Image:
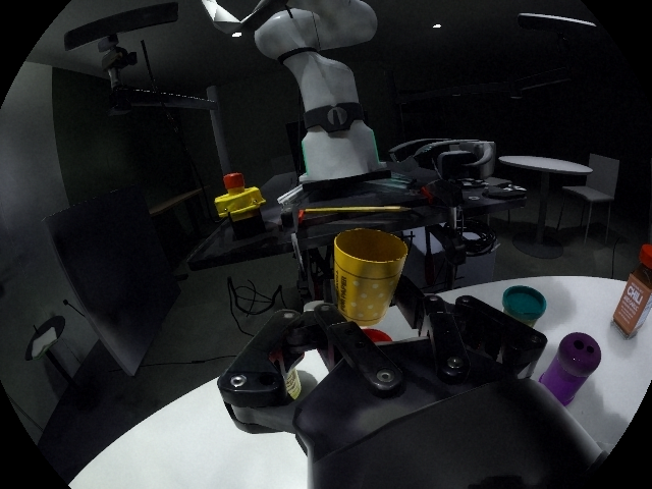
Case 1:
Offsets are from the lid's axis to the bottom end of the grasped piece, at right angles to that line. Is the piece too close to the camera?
No.
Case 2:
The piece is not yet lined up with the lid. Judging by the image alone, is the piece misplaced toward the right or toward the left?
Toward the right
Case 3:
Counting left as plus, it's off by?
-1.4 mm
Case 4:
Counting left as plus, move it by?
1.4 mm
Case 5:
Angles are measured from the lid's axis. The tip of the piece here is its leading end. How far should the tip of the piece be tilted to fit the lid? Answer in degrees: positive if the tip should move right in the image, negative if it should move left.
+13°
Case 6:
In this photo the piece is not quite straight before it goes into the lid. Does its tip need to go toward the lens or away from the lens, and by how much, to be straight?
Toward the lens, 3°
